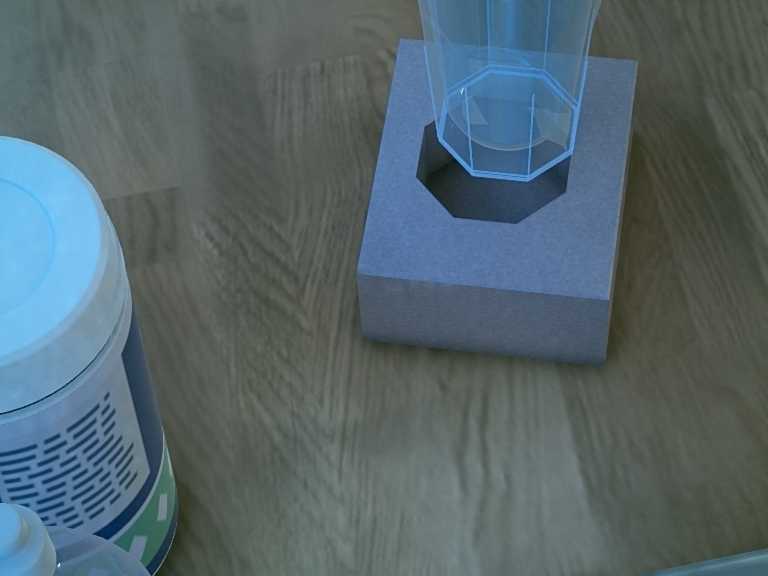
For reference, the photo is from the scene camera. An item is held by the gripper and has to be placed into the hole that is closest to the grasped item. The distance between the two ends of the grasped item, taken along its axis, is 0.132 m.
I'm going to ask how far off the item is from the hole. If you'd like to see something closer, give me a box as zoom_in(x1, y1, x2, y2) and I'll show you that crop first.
zoom_in(280, 0, 640, 360)
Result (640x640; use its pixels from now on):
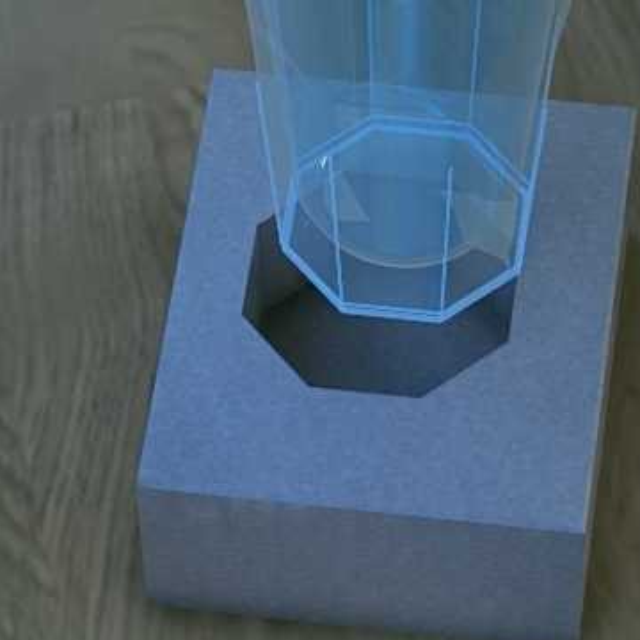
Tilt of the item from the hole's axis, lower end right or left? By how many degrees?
0 degrees
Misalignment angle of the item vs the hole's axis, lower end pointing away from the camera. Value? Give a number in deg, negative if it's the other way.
-1
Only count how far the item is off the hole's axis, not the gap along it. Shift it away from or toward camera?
Toward
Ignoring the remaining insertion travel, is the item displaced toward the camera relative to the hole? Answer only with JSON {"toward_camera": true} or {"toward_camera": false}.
{"toward_camera": false}
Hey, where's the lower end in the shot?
(406, 224)
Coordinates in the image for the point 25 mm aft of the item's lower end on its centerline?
(407, 160)
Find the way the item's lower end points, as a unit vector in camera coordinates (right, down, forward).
[0.03, 0.55, 0.83]
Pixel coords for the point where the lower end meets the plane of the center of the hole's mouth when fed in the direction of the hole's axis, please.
(406, 231)
